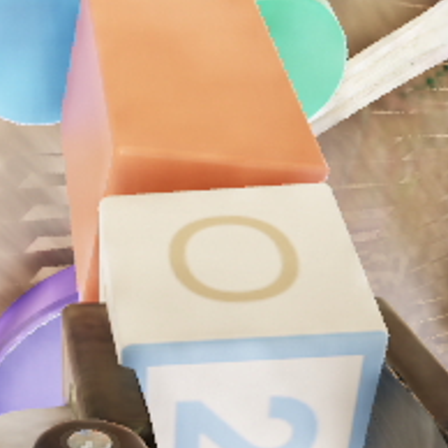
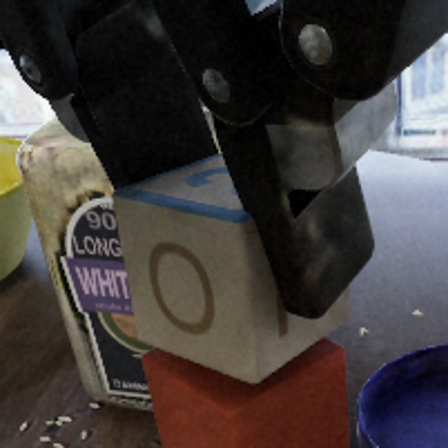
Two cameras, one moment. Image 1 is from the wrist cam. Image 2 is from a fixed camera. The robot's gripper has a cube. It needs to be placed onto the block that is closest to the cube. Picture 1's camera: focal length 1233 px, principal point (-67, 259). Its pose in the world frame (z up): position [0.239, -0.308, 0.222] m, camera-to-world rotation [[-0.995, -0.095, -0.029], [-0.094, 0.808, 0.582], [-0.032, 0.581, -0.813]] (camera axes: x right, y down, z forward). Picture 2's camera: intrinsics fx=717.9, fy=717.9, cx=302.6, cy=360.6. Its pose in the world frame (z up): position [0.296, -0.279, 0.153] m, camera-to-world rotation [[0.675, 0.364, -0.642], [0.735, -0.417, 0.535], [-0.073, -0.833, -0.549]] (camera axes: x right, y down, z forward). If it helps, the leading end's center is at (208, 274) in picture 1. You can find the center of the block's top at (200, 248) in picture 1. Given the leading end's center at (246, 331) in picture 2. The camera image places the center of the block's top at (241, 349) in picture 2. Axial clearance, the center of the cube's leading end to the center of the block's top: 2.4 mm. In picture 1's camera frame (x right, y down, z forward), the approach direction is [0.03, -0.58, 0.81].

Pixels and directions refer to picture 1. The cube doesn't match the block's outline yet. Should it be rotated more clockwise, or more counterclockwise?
It should be rotated more clockwise.

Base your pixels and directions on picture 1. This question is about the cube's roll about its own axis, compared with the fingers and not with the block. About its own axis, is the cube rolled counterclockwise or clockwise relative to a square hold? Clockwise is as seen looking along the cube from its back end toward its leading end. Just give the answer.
Counterclockwise

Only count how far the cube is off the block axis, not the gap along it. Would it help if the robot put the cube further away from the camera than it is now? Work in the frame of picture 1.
No

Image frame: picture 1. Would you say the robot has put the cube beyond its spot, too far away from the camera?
Yes

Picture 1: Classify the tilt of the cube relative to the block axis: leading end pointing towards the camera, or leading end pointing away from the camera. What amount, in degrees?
3° towards
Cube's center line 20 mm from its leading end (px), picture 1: (232, 373)
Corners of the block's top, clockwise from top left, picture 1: (114, 146), (333, 168), (277, 340), (78, 321)
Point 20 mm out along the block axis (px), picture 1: (222, 338)
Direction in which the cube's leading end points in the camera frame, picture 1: [0.02, -0.62, 0.78]
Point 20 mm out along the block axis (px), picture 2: (228, 256)
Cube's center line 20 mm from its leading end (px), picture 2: (236, 235)
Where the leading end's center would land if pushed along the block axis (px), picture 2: (247, 341)
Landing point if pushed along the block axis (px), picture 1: (205, 264)

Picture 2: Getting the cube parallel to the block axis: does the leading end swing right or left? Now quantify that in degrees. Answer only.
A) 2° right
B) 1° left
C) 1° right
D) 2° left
A

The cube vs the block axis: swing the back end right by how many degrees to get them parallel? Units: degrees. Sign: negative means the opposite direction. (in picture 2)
-2

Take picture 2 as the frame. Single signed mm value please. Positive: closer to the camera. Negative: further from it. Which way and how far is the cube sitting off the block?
-3

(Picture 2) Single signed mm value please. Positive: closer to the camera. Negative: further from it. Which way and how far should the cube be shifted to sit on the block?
3
